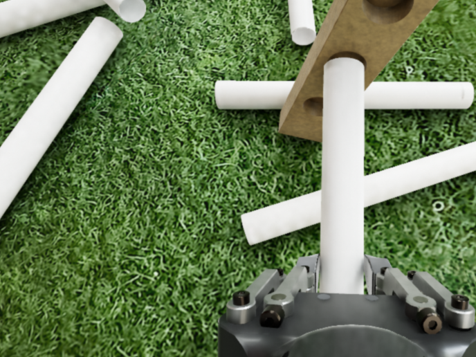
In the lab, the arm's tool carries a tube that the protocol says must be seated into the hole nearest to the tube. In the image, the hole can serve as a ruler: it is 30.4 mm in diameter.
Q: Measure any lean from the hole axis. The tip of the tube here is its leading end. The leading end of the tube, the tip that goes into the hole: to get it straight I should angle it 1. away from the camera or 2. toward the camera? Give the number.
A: 1

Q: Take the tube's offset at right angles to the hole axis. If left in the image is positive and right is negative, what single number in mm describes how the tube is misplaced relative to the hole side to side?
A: +2 mm

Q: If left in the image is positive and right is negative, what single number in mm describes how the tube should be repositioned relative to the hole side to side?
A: -2 mm

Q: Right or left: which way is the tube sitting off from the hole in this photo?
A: left

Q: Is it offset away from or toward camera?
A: Toward
